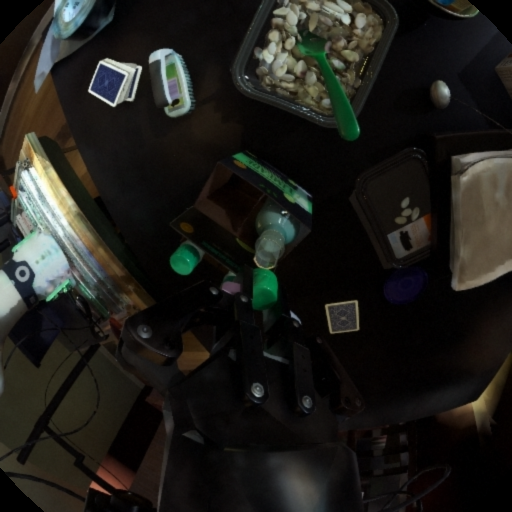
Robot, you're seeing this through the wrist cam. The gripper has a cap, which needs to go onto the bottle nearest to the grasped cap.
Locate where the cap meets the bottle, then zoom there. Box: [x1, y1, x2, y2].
[210, 220, 310, 320]
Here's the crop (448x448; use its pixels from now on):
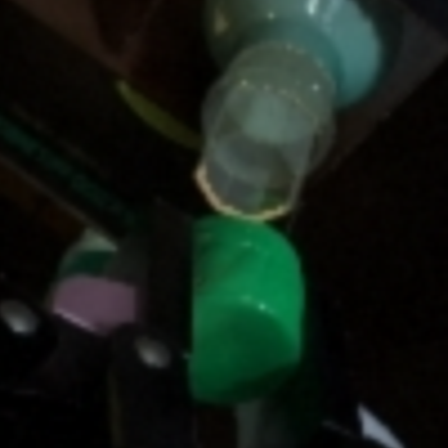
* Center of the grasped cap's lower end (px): [228, 272]
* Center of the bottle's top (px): [248, 177]
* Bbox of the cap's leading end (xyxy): [156, 214, 300, 324]
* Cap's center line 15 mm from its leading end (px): [223, 333]
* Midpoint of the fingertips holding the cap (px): [212, 289]
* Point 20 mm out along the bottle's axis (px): [226, 241]
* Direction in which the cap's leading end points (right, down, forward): [0.07, -0.57, 0.82]
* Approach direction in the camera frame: [0.22, -0.53, 0.82]
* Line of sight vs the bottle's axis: 35°
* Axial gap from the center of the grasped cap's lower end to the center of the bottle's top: 21.3 mm
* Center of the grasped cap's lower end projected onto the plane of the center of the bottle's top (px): [251, 201]
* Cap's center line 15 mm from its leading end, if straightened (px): [208, 330]

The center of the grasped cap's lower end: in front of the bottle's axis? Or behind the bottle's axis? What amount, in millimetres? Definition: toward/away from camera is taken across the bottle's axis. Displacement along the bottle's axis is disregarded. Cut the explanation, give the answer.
Behind, 5.1 mm

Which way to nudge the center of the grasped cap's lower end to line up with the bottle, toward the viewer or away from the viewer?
Toward

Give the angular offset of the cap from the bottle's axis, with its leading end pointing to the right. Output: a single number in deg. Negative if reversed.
-9
